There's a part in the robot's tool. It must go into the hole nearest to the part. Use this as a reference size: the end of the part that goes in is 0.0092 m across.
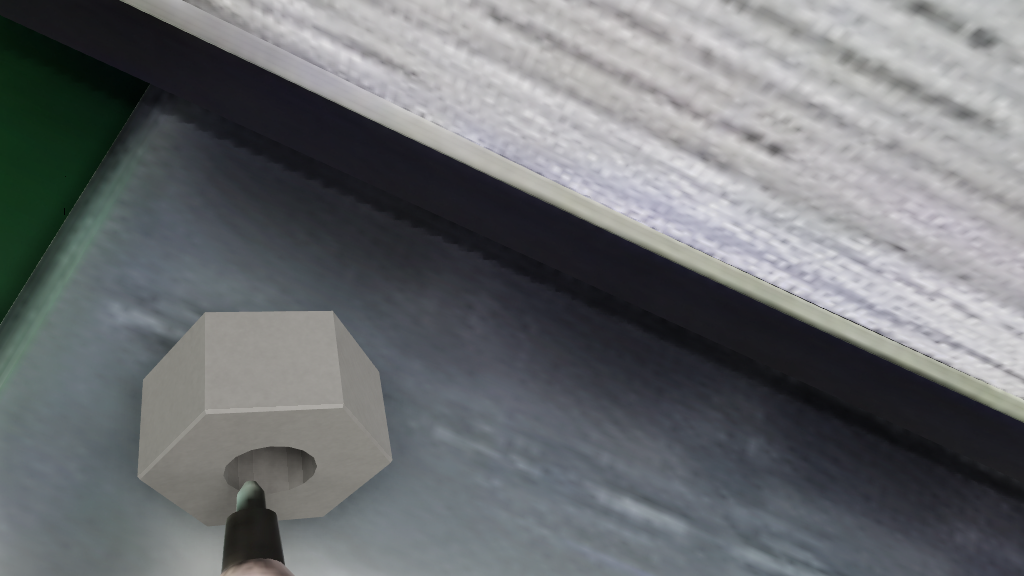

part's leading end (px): (250, 483)
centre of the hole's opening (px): (270, 470)
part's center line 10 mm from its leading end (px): (252, 540)
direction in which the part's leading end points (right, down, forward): [-0.21, -0.75, 0.63]
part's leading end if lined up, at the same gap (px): (271, 486)
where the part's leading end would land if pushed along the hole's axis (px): (250, 467)
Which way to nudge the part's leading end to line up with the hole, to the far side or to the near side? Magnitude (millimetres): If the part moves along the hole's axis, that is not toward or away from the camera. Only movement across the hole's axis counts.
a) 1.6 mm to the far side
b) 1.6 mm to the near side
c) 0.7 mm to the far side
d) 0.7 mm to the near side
a
